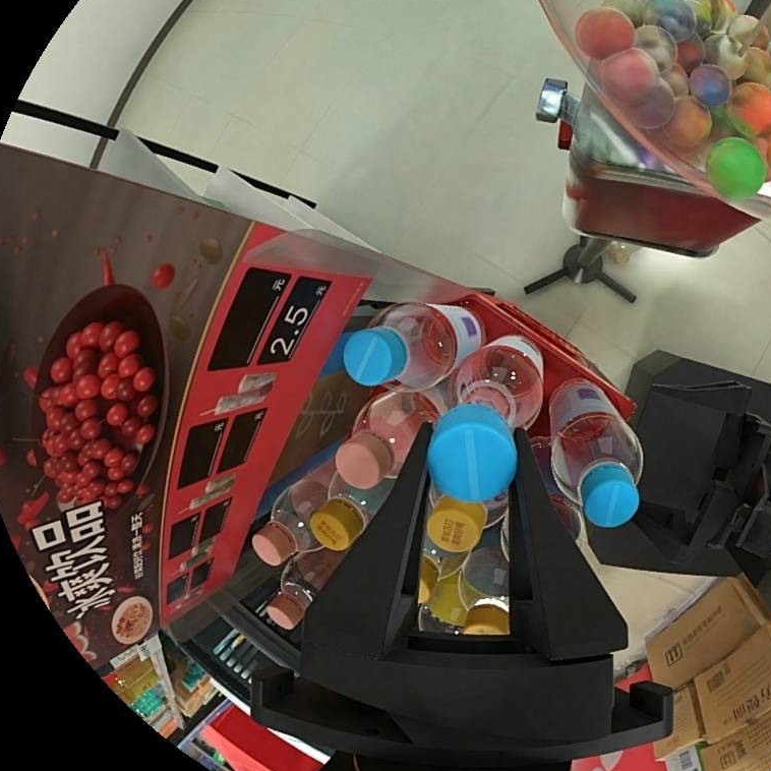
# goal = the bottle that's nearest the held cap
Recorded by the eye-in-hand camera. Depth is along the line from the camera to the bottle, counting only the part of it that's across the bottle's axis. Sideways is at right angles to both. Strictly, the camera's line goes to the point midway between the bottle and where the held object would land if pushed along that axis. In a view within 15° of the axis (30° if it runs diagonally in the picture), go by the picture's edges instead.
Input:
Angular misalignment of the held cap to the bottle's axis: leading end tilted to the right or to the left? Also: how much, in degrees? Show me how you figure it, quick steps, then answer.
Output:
Leading end at (472, 442)
20 mm back along its center line: (472, 465)
If it were straight, that would be at (460, 463)
The difference has a component of 11.0 px to the right
At about 3.19 px/mm, that's 11.0 / 3.19 = 3.4 mm
Its rear end leans asin(3.4 / 20) = 10° that way, so its leading end points to the left
Answer: 10° left
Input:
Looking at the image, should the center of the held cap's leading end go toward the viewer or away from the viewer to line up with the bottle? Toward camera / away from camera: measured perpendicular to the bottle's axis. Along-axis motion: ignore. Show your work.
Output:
Leading end at (472, 442), bottle at (480, 419)
Gap along the axis ≈ 42.2 mm
Pushed straight on, it lands at (489, 412)
Its miss has a component of 10.8 px toward the viewer
Scale that way ≈ 1.97 px/mm
Offset = 10.8 / 1.97 = 5.5 mm
Answer: Away
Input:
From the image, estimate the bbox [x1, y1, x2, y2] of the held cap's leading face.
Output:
[431, 403, 512, 478]
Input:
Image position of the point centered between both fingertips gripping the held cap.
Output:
(473, 431)
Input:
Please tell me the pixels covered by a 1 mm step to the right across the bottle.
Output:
2.1
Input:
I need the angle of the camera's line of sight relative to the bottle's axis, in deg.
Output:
19
